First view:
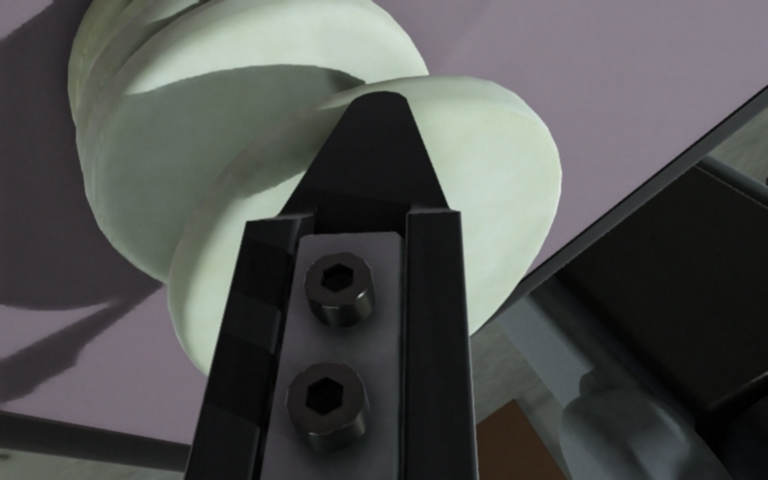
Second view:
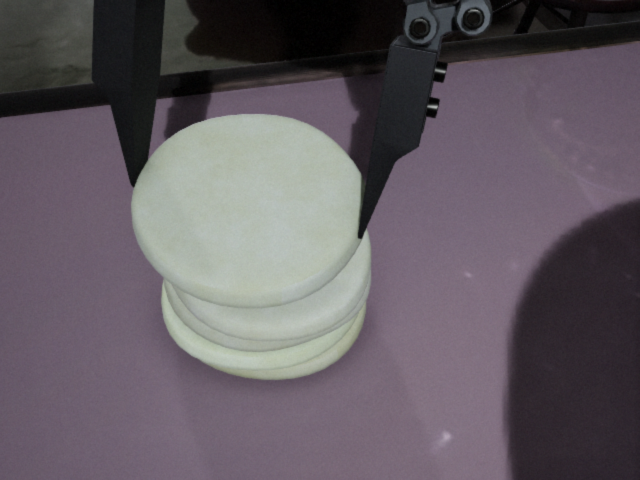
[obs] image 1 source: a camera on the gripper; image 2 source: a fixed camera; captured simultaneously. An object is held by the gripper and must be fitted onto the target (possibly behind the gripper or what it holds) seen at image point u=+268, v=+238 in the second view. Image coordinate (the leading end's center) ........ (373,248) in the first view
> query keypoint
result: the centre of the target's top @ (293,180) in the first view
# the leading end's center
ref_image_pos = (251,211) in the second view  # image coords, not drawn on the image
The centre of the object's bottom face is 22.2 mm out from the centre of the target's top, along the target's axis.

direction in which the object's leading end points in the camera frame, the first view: [-0.43, -0.66, 0.62]
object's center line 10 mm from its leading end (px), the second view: (250,189)
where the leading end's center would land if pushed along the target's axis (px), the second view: (253,254)
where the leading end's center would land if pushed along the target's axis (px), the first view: (332,177)
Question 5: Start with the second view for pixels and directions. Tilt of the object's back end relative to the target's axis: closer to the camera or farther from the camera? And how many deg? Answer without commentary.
1 deg closer
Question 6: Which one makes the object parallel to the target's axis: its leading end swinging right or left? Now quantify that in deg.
0 deg
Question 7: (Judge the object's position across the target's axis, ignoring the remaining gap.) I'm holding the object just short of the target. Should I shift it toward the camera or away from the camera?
I should shift it away from the camera.
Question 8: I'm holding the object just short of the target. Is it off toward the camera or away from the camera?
It's off toward the camera.
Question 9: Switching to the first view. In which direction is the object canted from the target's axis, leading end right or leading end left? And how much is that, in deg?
1 deg left
